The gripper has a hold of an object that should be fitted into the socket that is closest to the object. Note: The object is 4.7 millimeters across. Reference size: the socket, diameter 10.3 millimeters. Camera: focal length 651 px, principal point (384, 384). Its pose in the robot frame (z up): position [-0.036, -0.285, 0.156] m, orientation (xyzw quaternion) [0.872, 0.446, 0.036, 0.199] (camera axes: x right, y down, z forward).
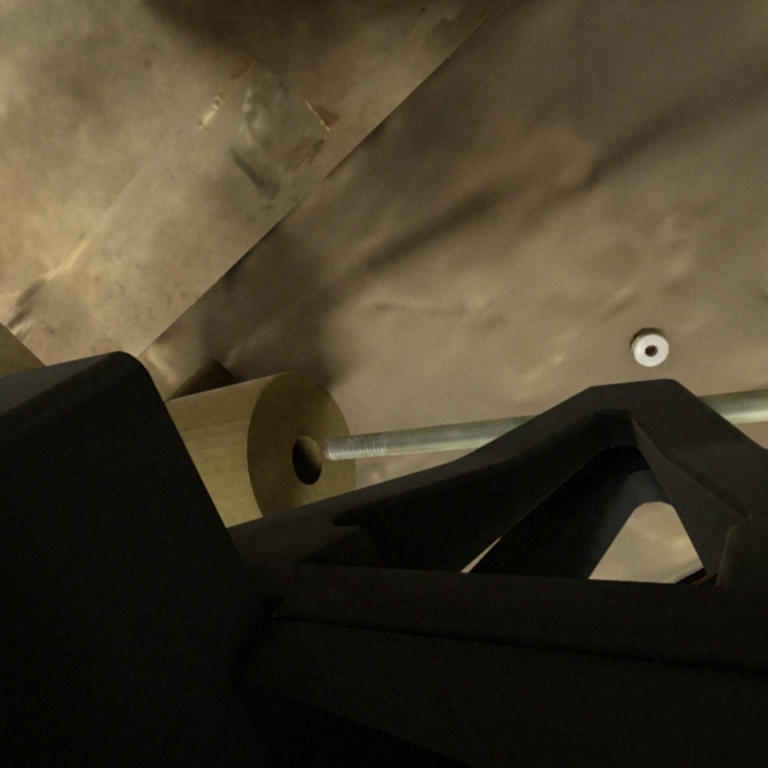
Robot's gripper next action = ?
Tilt the object's back end 3 degrees up in the image, pivoting on its leading end. Then slide it straight in.
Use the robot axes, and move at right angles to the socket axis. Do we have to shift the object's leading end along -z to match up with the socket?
no
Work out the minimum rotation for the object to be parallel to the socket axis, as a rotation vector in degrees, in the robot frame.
[-2, 0, 2]
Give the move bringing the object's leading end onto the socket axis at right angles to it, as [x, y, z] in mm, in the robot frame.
[1.1, -0.6, 1.1]
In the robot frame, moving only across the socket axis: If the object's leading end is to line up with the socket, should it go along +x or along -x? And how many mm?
1 mm +x
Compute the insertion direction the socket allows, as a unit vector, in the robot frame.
[-0.26, -0.93, -0.27]
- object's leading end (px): (323, 449)
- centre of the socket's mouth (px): (307, 460)
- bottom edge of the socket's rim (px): (311, 484)
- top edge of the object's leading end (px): (321, 439)
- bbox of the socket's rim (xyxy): [292, 436, 322, 484]
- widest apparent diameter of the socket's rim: 50 px
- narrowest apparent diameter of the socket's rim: 29 px
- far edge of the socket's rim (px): (321, 457)
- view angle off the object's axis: 55 degrees
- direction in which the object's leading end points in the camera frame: [-0.86, 0.13, 0.49]
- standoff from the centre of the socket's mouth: 4 mm
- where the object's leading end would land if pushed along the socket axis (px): (307, 452)
